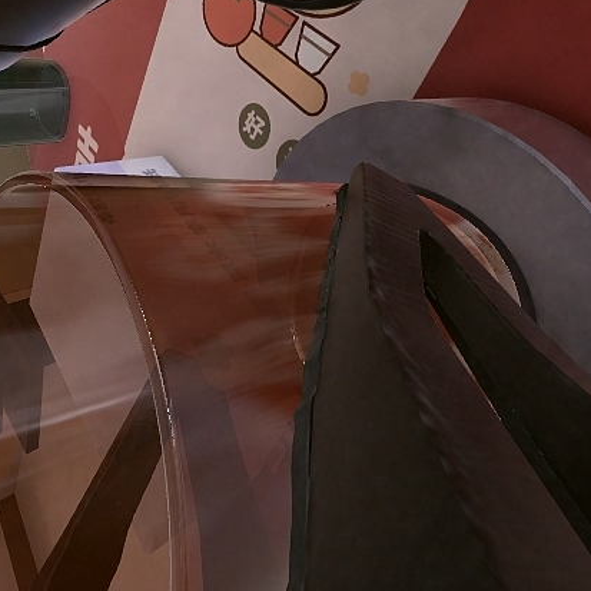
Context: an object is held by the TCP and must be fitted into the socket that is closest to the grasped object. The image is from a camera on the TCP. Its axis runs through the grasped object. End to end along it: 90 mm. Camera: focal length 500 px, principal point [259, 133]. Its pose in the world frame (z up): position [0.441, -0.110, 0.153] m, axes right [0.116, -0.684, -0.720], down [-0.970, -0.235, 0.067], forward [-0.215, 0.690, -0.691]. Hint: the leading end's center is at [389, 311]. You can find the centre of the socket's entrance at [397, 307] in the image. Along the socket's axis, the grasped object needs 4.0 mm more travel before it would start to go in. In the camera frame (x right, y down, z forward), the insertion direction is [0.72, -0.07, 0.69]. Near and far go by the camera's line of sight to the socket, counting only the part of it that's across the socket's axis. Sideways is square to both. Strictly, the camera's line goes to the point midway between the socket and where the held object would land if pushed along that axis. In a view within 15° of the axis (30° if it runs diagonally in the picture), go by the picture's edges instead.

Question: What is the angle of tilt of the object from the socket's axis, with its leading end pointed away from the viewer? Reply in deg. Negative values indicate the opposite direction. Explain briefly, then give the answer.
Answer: Leading end at [389, 311]
50 mm back along its center line: [246, 362]
If it were straight, that would be at [242, 397]
The difference has a component of 16.2 px toward the viewer
At about 3.23 px/mm, that's 16.2 / 3.23 = 5.0 mm
Its back end leans asin(5.0 / 50) = 6° that way, so its leading end points away from the viewer
Answer: 6
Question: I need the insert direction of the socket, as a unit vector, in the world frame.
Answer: [0.00, 0.00, -1.00]
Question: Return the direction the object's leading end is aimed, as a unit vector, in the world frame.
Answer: [-0.14, -0.01, -0.99]
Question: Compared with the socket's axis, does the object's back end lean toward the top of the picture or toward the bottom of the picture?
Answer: up
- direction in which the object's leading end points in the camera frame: [0.70, 0.07, 0.71]
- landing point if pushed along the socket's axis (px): [397, 306]
